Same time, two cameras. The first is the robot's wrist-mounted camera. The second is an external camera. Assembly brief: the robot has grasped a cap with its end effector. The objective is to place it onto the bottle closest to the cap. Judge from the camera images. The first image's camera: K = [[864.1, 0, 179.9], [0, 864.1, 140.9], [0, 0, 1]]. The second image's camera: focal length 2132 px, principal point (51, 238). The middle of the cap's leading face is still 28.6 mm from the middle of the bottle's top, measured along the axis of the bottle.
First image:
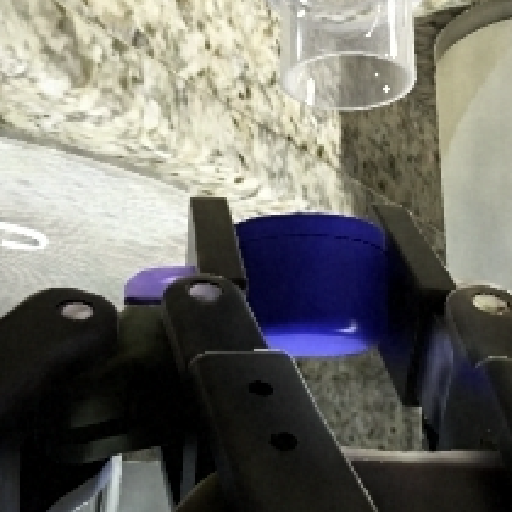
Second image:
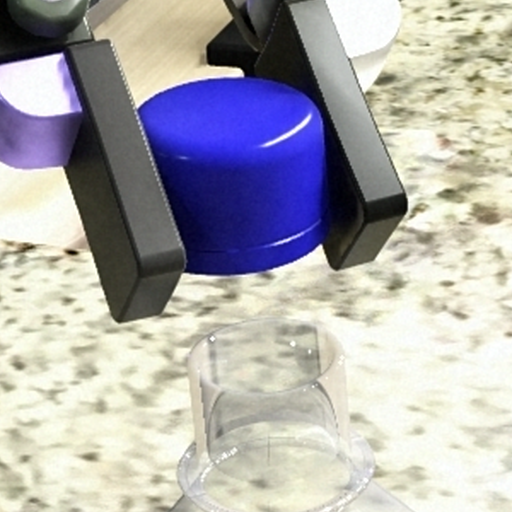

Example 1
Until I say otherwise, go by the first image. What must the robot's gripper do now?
Shift the cap 8.6 mm to the right and 6.7 mm nearer to the camera. Then slide it straight on.
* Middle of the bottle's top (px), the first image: (347, 81)
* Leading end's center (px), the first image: (302, 236)
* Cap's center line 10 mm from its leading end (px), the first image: (303, 290)
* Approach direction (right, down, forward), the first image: [0.06, -0.92, 0.39]
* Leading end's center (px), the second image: (229, 230)
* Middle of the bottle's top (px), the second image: (265, 356)
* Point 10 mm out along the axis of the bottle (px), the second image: (260, 302)
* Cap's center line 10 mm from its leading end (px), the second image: (226, 169)
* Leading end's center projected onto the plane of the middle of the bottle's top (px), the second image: (245, 392)
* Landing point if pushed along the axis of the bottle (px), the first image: (302, 98)
